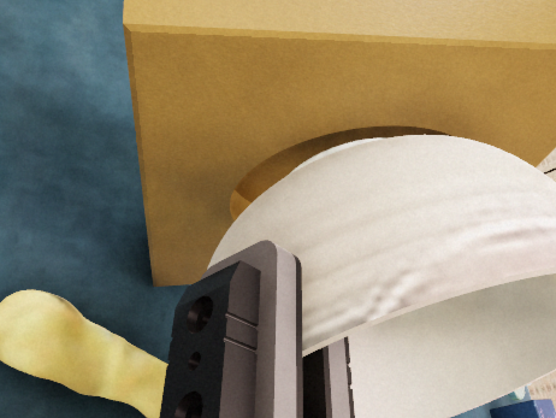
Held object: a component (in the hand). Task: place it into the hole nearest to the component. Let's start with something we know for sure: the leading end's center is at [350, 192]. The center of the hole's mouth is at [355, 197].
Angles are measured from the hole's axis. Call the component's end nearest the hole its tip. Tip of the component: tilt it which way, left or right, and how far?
8° to the right
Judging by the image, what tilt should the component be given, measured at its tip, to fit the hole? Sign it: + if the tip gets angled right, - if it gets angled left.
8°
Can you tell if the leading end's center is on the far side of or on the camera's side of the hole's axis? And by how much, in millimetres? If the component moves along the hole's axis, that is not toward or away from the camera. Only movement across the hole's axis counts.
18 mm to the camera's side
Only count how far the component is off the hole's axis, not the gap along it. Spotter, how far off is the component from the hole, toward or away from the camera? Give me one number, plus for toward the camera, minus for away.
+18 mm
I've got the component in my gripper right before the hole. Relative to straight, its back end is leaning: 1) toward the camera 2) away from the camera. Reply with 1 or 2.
1
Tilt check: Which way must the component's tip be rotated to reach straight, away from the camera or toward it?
The tip must be rotated 5° toward the camera.
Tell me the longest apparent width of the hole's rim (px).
253
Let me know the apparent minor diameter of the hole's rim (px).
113
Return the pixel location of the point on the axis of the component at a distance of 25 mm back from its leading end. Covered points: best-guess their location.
[376, 263]
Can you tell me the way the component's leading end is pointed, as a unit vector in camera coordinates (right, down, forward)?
[-0.28, -0.78, 0.57]
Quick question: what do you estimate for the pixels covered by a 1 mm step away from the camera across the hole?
1.3
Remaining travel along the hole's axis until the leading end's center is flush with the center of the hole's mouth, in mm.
7 mm
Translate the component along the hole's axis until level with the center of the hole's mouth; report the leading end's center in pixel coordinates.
[346, 174]
